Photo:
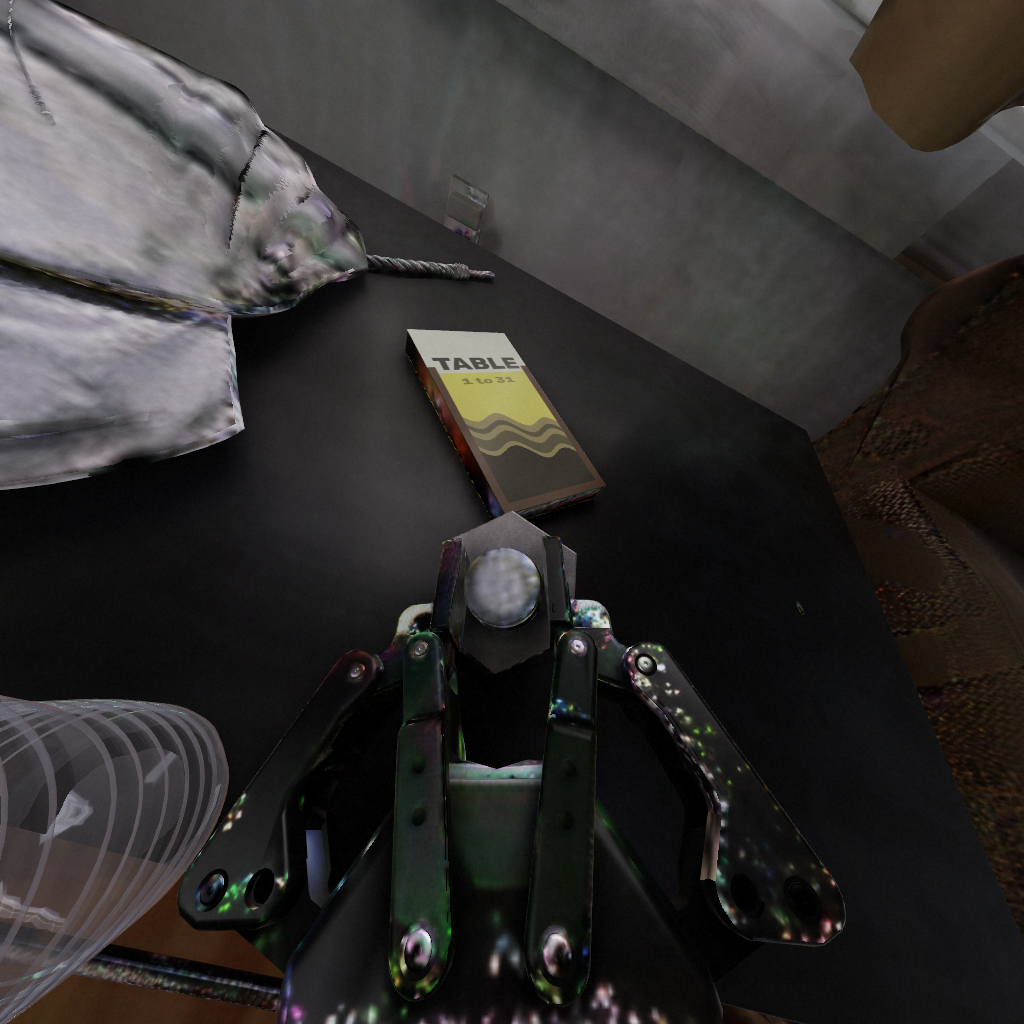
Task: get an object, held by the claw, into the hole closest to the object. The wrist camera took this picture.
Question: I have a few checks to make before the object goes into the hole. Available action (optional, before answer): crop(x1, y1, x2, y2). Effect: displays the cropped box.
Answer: crop(390, 520, 580, 710)
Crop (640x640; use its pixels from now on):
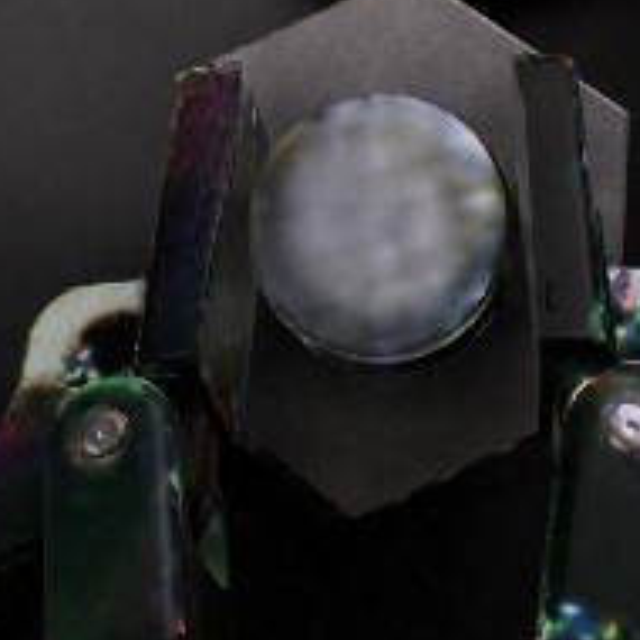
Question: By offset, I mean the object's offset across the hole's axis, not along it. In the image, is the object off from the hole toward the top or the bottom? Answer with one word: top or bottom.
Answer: bottom
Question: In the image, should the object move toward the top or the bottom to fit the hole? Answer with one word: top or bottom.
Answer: top
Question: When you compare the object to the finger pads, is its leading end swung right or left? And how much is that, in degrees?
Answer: 0.5° right
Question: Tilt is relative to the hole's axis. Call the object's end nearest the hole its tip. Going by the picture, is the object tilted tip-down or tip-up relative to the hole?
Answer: tip-down
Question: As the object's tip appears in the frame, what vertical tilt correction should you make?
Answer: Tip tilted up
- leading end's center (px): [388, 241]
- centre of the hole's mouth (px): [383, 227]
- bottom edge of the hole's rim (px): [382, 370]
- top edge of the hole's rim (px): [384, 94]
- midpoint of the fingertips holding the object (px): [387, 103]
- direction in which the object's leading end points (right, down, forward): [0.07, 0.35, 0.93]
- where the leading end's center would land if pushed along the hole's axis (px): [391, 242]
